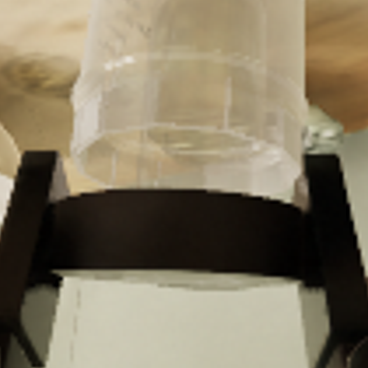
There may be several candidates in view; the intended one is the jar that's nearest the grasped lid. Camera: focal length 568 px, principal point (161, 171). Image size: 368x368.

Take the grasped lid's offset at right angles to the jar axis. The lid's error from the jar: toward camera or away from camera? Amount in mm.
Away from camera, 8.3 mm.
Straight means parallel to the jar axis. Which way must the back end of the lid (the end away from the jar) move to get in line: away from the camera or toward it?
Toward it
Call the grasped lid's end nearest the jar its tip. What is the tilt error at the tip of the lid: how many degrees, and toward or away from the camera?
7° toward the camera
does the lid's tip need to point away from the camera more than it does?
yes
